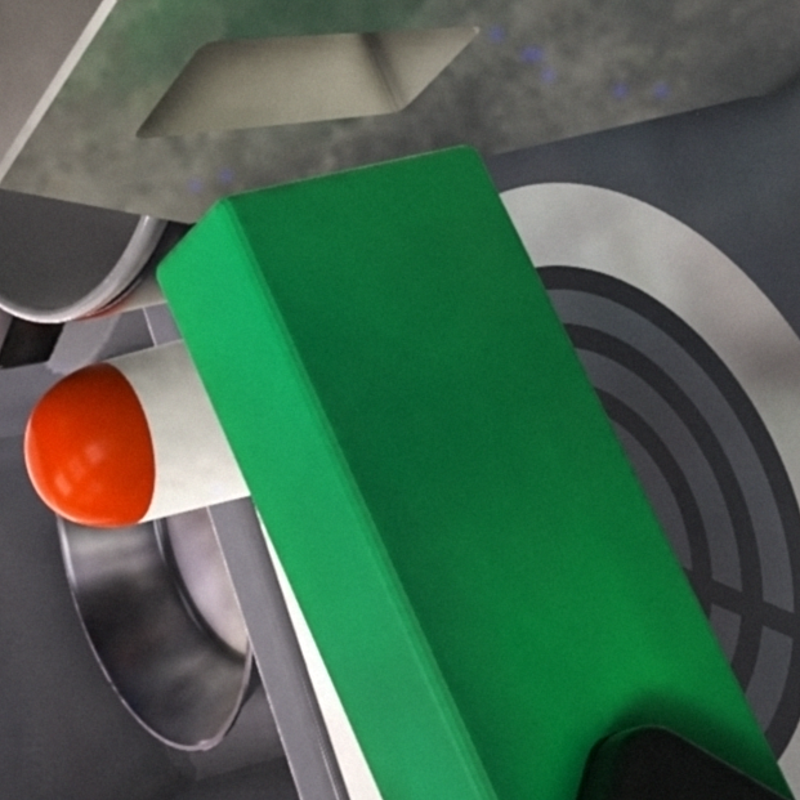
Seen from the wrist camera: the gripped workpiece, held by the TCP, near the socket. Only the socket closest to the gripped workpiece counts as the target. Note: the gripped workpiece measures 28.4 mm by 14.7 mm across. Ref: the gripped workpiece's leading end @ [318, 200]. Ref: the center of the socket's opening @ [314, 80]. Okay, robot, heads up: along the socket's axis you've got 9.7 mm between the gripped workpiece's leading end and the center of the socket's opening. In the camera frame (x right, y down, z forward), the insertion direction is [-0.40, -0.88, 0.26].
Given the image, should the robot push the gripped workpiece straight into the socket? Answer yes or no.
No. Tilt the gripped workpiece's tail end 2 degrees left and 3 degrees towards the camera, pivoting on its leading end. Move the gripped workpiece 4 mm right and 3 mm towards the camera. Then push it straight in.
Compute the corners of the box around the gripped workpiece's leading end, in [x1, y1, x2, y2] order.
[146, 137, 477, 268]
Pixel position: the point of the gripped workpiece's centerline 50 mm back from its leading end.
[562, 728]
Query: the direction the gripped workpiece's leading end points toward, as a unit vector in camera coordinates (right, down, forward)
[-0.44, -0.88, 0.19]
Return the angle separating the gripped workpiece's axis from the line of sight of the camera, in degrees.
74 degrees
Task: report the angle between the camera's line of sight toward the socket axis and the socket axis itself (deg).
67 degrees
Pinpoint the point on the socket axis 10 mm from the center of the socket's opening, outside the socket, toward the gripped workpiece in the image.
[355, 177]
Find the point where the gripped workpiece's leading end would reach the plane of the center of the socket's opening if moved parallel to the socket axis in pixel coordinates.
[280, 107]
